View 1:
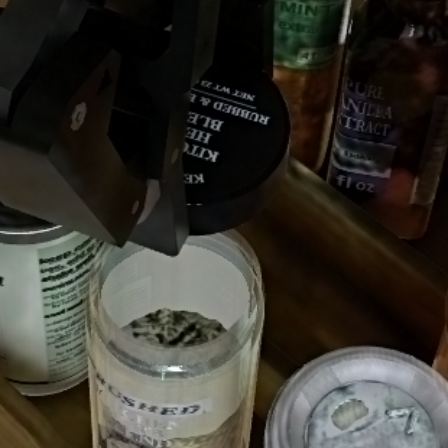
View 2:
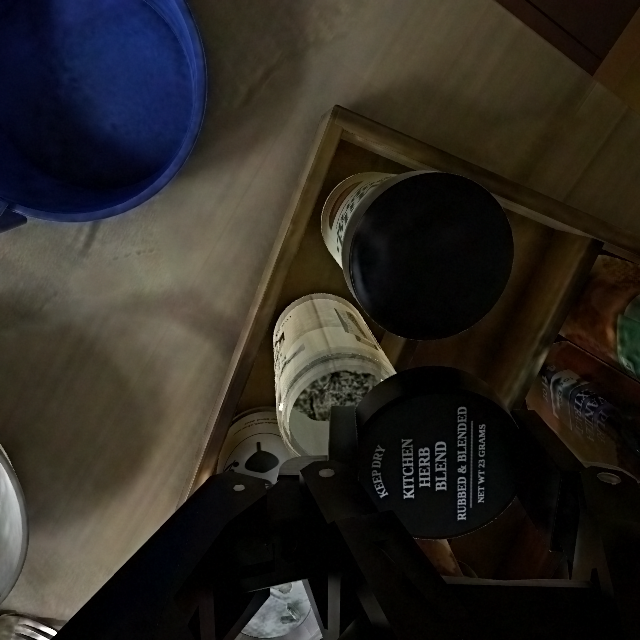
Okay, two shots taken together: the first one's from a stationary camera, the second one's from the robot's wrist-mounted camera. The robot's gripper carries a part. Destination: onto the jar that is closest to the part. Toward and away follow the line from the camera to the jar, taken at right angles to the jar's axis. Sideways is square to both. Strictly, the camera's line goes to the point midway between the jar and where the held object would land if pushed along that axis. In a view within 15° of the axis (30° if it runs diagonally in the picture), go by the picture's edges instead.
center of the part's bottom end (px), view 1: (191, 152)
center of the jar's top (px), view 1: (176, 278)
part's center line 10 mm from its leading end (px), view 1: (192, 130)
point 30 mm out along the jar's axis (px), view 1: (178, 205)
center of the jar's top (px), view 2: (347, 425)
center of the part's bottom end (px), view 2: (429, 441)
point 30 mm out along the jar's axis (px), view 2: (361, 473)
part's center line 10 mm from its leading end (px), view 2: (434, 460)
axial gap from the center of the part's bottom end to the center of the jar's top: 24.2 mm
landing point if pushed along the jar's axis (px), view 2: (408, 406)
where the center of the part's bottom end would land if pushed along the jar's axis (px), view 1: (189, 211)
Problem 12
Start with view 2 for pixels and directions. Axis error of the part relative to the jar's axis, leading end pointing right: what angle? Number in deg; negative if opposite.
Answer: +7
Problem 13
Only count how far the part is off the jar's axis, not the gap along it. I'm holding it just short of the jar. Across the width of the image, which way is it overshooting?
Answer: To the right.
